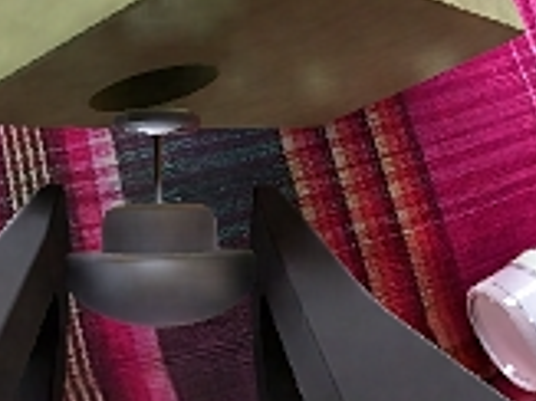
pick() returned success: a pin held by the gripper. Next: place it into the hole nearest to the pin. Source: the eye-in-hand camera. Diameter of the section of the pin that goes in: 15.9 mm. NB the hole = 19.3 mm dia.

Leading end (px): [156, 110]
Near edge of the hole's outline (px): [149, 71]
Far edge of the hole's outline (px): [158, 105]

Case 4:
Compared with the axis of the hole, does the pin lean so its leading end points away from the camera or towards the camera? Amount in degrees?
Towards, 5°

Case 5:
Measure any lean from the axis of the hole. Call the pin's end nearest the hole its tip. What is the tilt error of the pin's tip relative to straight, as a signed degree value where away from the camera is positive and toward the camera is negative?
-5°
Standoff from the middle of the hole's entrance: 3.3 mm
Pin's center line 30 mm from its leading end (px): [162, 323]
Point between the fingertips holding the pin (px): [159, 218]

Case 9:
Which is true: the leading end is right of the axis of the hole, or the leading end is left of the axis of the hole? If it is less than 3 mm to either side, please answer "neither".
neither
